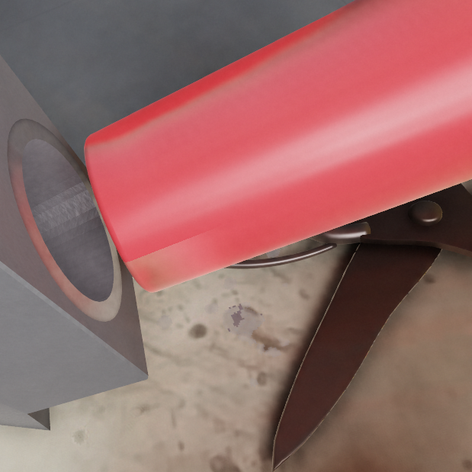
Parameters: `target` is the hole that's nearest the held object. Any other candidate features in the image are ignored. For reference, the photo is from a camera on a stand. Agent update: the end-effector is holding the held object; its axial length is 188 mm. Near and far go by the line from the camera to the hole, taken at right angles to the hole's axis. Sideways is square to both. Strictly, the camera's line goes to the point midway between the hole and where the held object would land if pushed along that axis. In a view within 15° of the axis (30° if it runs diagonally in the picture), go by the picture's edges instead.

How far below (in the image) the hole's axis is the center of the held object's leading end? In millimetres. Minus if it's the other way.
4

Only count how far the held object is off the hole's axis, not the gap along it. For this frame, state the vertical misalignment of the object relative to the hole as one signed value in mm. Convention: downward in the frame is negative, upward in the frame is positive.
-4 mm
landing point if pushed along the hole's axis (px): (83, 234)

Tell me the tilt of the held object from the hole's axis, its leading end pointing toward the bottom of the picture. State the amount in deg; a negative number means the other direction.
-1

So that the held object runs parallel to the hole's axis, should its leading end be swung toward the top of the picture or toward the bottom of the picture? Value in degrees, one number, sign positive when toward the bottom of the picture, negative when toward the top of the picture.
1
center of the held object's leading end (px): (120, 217)
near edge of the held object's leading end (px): (104, 227)

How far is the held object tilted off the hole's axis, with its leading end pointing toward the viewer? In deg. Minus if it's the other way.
4

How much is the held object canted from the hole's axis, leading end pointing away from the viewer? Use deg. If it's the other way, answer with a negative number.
-4
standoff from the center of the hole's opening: 10 mm

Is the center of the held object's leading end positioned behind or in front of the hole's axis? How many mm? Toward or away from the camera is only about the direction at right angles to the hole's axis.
2 mm behind

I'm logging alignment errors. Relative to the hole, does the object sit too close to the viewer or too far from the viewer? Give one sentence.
It sits too far from the viewer.
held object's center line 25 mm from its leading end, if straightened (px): (231, 165)
